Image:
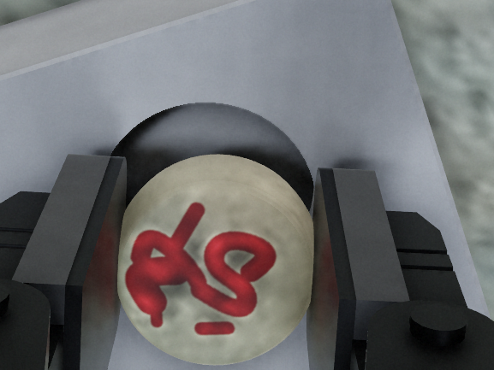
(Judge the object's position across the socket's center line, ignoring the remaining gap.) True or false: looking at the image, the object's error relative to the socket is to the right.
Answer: True
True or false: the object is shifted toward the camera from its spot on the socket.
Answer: False
